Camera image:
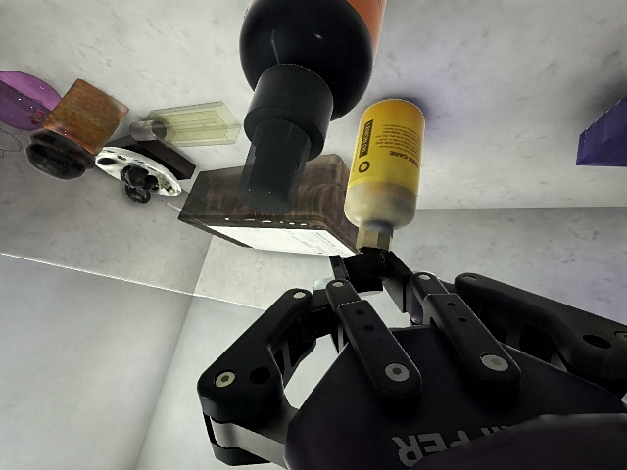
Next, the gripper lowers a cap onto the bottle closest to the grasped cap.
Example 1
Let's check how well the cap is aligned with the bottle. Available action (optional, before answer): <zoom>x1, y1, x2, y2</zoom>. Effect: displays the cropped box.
<zoom>320, 220, 420, 320</zoom>
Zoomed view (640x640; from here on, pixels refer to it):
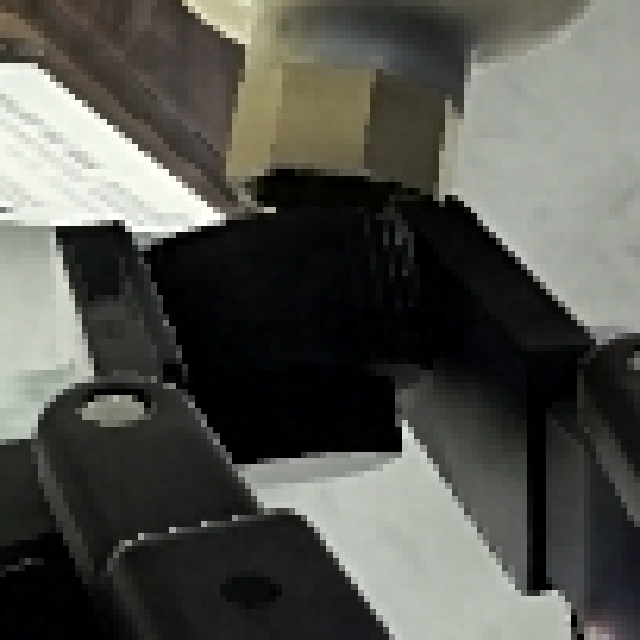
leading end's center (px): [262, 252]
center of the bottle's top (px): [335, 200]
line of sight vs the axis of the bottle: 74°
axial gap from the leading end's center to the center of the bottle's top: 8.0 mm
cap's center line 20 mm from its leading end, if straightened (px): [230, 462]
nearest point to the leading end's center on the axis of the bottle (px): [324, 278]
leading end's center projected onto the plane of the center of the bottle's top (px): [274, 172]
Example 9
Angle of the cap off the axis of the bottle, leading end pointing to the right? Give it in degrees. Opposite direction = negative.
-18
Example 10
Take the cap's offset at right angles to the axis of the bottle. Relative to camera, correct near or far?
Far
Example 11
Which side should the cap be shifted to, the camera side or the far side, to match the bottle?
The far side, 6.3 mm.
